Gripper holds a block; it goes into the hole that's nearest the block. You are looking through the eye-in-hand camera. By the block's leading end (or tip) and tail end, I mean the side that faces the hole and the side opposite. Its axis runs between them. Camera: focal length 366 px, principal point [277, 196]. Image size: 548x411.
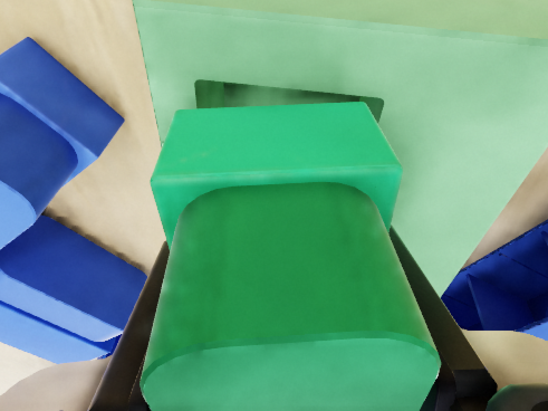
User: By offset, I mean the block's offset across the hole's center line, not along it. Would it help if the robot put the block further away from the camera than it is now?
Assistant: Yes

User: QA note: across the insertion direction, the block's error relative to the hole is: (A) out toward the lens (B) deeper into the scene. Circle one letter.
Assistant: A

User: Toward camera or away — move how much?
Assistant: 2 mm away from the camera.

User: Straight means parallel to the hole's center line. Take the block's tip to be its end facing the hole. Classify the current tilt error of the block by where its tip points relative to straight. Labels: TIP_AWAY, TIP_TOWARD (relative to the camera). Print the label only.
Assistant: TIP_AWAY

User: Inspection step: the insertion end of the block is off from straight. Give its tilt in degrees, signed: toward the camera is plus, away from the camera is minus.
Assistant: -6.2°

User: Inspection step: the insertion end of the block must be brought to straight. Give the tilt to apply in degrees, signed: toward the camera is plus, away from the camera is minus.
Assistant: 6.2°

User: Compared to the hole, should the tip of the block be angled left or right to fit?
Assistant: Right.

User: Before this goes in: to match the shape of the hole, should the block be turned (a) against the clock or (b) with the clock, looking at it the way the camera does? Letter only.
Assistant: b

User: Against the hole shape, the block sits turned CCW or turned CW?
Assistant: CCW
